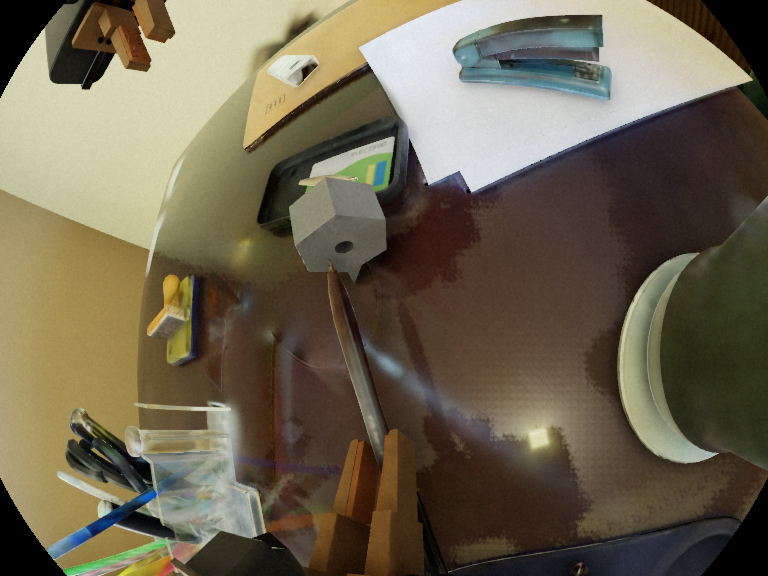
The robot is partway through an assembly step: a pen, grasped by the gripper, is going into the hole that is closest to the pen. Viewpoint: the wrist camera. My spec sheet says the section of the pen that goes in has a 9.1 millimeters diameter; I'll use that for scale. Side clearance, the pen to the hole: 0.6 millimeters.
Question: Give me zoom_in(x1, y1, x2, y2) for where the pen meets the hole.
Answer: zoom_in(260, 220, 360, 320)
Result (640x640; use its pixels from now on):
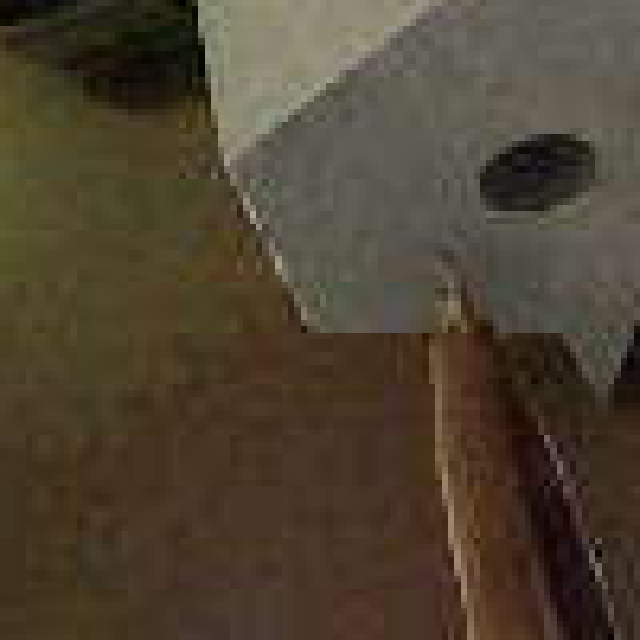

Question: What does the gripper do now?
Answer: Shift the pen 9.3 mm right and 3.8 mm towards the camera. Then guide it straight in.
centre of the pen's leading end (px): (442, 252)
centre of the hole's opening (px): (539, 175)
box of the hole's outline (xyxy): [477, 135, 601, 213]
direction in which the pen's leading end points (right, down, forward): [-0.30, -0.86, 0.41]
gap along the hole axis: 2.3 mm
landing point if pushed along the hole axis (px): (437, 230)
